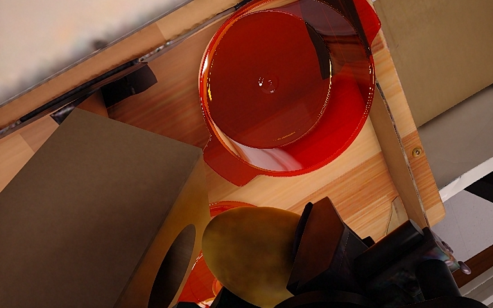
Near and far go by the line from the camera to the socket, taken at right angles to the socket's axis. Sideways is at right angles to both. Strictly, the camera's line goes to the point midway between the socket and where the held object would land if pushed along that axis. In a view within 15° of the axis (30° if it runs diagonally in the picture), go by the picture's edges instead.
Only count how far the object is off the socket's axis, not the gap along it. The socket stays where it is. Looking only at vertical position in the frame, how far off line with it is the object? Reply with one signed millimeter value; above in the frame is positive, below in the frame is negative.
+16 mm
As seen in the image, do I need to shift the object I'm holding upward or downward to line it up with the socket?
downward
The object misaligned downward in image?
No
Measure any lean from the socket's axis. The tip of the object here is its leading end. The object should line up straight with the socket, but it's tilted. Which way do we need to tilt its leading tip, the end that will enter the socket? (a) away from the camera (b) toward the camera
b
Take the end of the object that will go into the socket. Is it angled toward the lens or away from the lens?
Away from the lens
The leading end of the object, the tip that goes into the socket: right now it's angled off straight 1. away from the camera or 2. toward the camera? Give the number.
1
